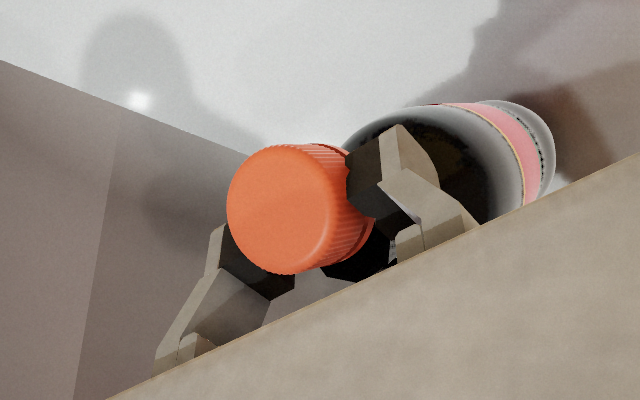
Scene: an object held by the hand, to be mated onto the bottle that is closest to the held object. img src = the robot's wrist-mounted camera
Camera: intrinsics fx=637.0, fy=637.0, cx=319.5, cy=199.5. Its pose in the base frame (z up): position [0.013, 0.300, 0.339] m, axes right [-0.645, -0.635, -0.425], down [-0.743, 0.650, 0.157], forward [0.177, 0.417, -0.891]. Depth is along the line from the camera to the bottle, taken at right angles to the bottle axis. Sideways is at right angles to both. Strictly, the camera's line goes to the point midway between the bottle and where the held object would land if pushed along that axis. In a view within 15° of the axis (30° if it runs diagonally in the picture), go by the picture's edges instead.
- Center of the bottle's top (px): (346, 236)
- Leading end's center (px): (320, 204)
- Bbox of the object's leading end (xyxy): [269, 143, 376, 264]
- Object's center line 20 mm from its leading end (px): (279, 210)
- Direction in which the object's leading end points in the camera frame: [0.46, -0.06, 0.89]
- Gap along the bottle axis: 3.1 mm
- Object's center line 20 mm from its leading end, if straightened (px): (282, 218)
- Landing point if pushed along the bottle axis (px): (326, 202)

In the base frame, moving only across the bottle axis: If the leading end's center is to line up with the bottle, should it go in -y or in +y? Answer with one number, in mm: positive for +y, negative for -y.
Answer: 1.9

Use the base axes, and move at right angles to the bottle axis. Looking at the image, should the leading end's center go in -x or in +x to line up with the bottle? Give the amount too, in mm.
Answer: -x, 10.0 mm

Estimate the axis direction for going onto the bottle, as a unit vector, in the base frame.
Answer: [0.00, 0.00, -1.00]

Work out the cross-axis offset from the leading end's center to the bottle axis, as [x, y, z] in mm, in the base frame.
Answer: [-10.0, 1.9, 0.0]

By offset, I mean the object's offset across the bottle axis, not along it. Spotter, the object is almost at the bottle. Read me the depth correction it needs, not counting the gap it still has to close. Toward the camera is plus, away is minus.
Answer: +1.3 mm

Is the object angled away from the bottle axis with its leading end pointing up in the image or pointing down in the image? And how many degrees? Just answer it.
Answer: Down, 6 degrees

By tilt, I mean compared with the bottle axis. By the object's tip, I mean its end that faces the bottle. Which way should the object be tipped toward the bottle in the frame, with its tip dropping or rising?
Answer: rising
